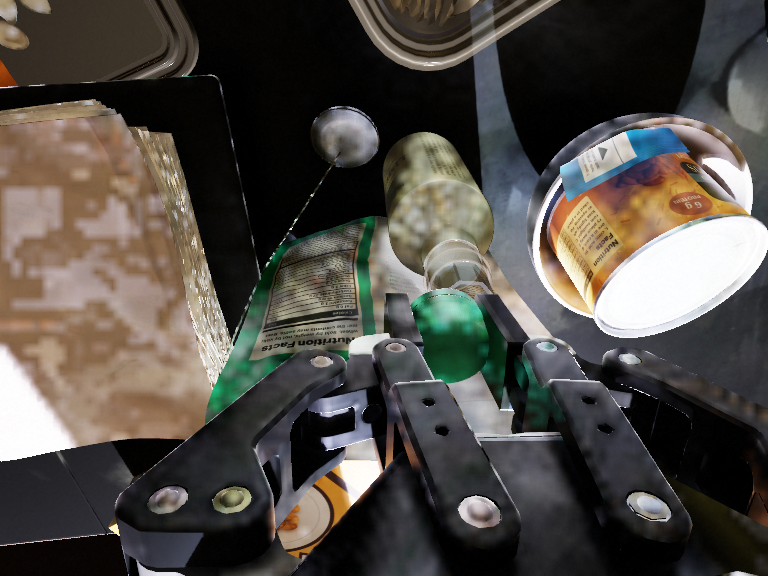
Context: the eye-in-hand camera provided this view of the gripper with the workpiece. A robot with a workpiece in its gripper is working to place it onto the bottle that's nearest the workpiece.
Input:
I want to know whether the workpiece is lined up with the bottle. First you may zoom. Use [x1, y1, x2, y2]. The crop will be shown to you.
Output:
[320, 220, 520, 420]
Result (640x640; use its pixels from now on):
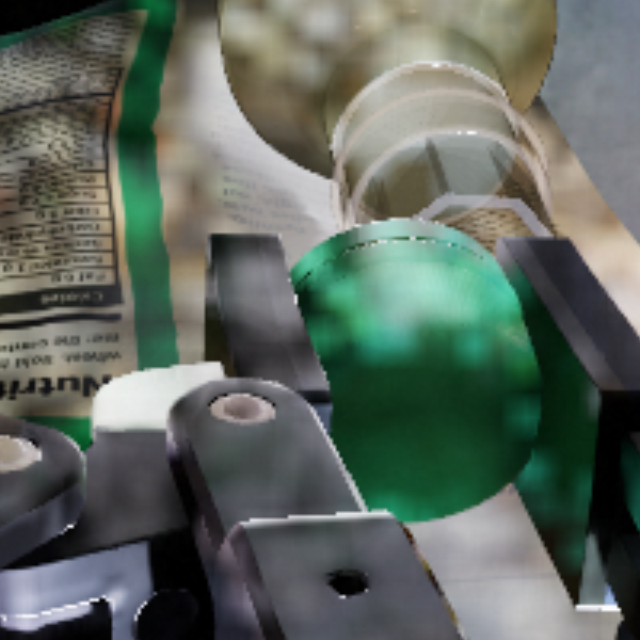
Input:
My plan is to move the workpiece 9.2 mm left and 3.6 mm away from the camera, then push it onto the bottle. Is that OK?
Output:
No. That move goes the wrong way. Tilt the workpiece's back end 5 degrees toward the camera, pivoting on its leading end. Move the workpiece 9.2 mm right and 3.6 mm away from the camera. Then push it straight on.
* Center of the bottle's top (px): (468, 274)
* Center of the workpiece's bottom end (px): (389, 318)
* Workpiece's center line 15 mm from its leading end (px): (413, 414)
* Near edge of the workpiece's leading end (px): (360, 223)
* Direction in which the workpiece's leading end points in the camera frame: [-0.06, -0.56, 0.83]
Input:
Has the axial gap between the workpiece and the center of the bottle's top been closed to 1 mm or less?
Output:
No
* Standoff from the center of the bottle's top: 9.5 mm
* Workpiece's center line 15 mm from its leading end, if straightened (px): (409, 405)
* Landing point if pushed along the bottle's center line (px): (377, 270)
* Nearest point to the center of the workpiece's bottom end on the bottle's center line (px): (484, 322)
